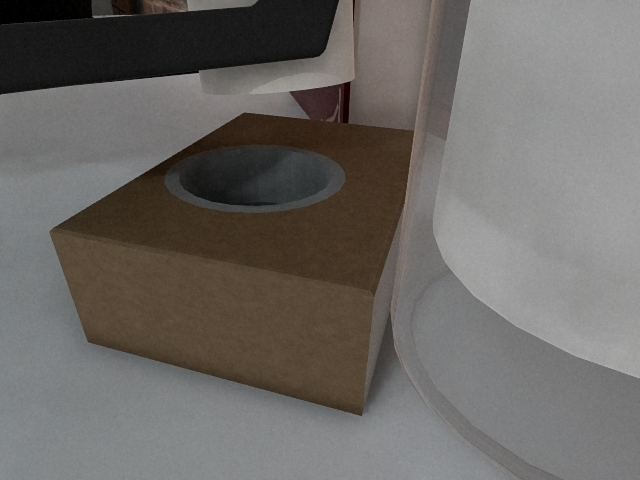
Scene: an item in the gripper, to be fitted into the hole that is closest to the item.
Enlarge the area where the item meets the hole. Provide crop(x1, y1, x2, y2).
crop(100, 0, 480, 380)
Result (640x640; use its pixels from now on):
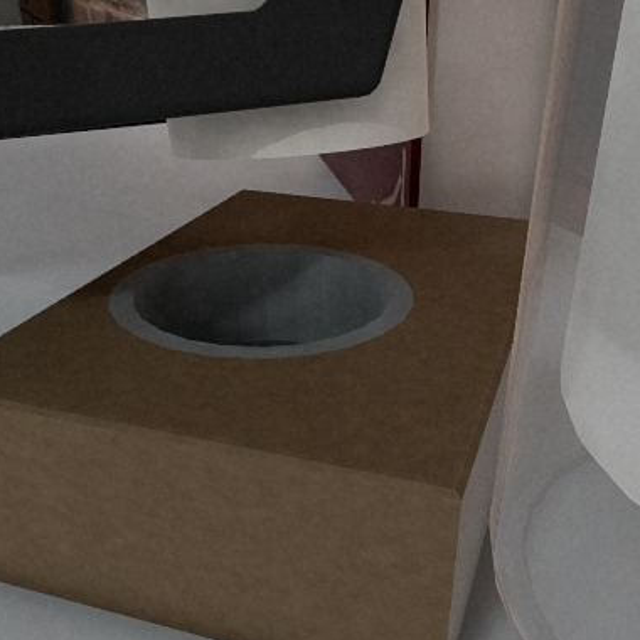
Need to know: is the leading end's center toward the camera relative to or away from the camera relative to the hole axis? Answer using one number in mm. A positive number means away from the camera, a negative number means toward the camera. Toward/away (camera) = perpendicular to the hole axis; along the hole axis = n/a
8
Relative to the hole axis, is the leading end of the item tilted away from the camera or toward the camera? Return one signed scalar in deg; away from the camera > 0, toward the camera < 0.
-7
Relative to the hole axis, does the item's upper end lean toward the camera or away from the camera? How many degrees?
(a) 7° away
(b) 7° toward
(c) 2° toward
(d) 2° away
a
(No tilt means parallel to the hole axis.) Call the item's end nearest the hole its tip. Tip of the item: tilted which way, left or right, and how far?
5° to the right
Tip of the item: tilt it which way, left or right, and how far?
5° to the left
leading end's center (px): (300, 141)
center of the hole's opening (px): (263, 291)
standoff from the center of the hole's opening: 20 mm
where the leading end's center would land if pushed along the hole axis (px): (304, 271)
